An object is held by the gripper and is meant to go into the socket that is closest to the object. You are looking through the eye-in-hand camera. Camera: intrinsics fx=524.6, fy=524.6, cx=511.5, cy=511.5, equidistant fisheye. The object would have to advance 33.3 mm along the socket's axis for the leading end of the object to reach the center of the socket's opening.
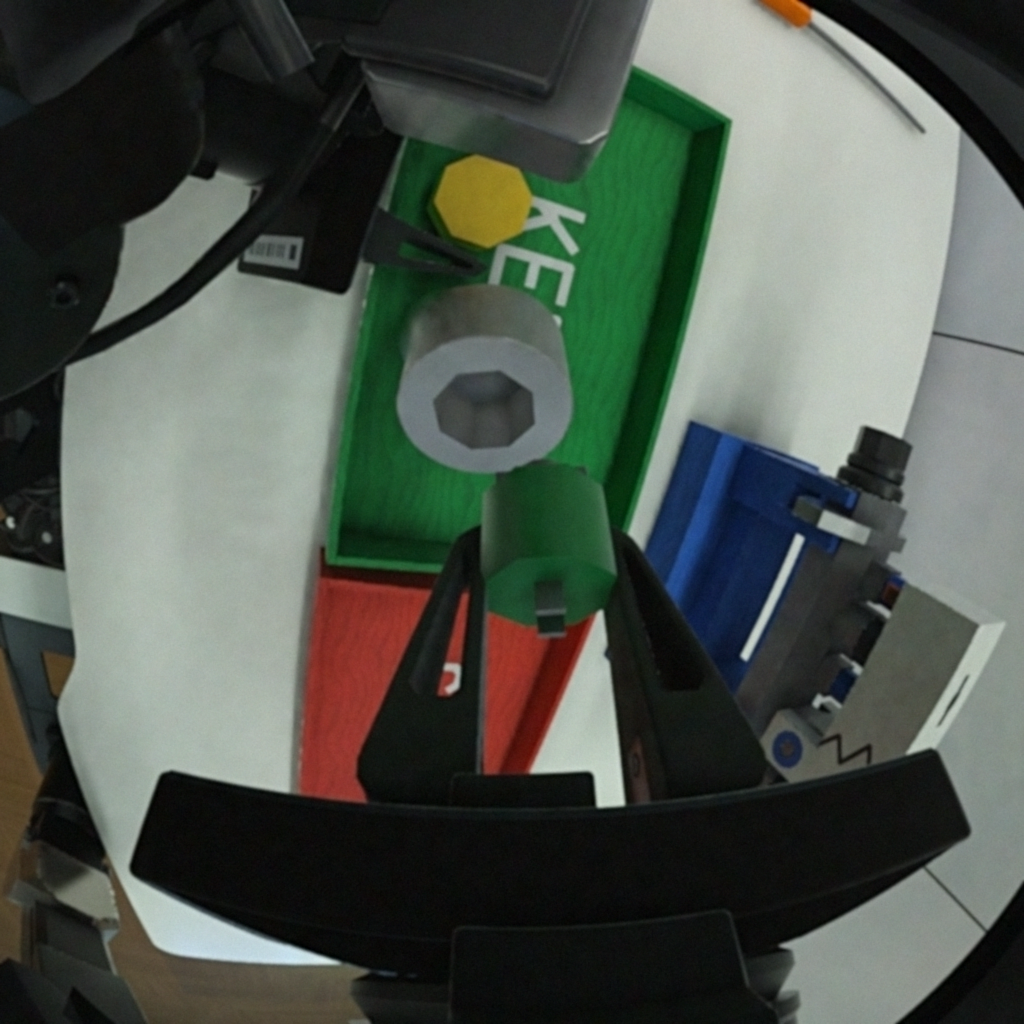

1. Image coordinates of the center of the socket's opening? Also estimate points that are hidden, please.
(484, 412)
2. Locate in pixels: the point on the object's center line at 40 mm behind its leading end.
(550, 614)
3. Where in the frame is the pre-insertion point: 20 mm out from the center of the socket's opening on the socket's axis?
(482, 457)
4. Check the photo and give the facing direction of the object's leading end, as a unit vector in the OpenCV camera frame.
[-0.01, -0.76, 0.65]
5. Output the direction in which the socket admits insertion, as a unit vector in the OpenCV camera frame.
[-0.01, -0.76, 0.65]
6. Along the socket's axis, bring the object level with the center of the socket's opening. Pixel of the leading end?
(535, 397)
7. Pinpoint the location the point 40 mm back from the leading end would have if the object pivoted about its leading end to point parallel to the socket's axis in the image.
(550, 615)
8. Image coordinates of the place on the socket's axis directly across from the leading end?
(481, 492)
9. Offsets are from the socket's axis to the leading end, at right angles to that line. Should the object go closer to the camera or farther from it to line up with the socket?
Farther
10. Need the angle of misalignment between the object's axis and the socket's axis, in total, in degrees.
0 degrees
